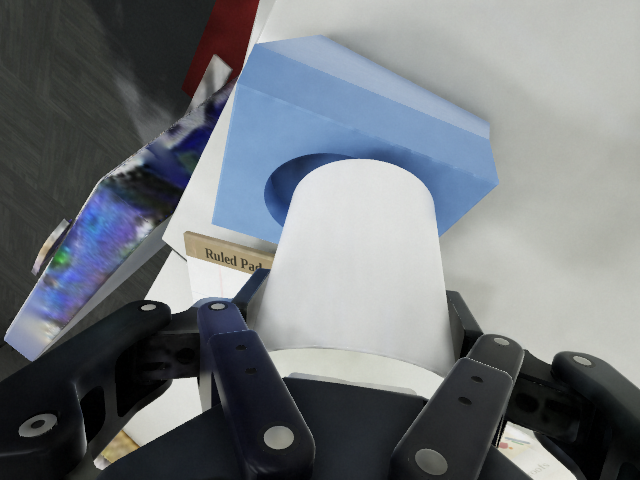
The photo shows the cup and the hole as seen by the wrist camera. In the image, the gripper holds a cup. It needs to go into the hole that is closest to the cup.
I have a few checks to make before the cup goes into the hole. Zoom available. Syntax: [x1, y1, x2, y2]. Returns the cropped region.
[130, 100, 500, 470]
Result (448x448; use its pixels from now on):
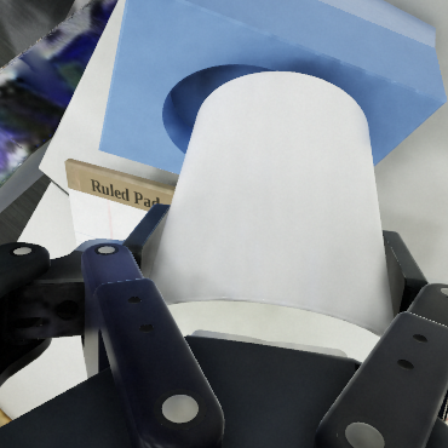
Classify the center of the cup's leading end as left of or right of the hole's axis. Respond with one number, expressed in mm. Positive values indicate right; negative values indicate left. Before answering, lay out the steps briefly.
Leading end at (280, 135), hole at (243, 128)
Gap along the axis ≈ 10.5 mm
Pushed straight in, it lands at (281, 115)
Its miss has a component of 36.2 px right
Scale that way ≈ 2.44 px/mm
Offset = 36.2 / 2.44 = 14.8 mm
Answer: +14.8
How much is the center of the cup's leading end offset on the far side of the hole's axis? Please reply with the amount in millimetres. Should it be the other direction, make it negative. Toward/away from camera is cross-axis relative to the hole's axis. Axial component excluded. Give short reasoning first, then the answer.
Leading end at (280, 135), hole at (243, 128)
Gap along the axis ≈ 10.5 mm
Pushed straight in, it lands at (281, 115)
Its miss has a component of 16.9 px closer to the camera
Scale that way ≈ 1.65 px/mm
Offset = 16.9 / 1.65 = 10.2 mm
Answer: -10.2
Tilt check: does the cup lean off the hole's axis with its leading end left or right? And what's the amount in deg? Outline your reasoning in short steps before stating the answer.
Leading end at (280, 135)
50 mm back along its center line: (269, 252)
If it were straight, that would be at (271, 252)
The difference has a component of 1.7 px left
At about 3.13 px/mm, that's 1.7 / 3.13 = 0.5 mm
Its tail end leans asin(0.5 / 50) = 1° that way, so its leading end points right
Answer: 1° right
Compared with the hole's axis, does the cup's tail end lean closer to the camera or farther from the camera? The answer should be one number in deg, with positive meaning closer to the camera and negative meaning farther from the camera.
0
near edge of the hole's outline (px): (247, 64)
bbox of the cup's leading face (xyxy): [196, 69, 368, 183]
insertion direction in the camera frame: [0.12, -0.80, 0.59]
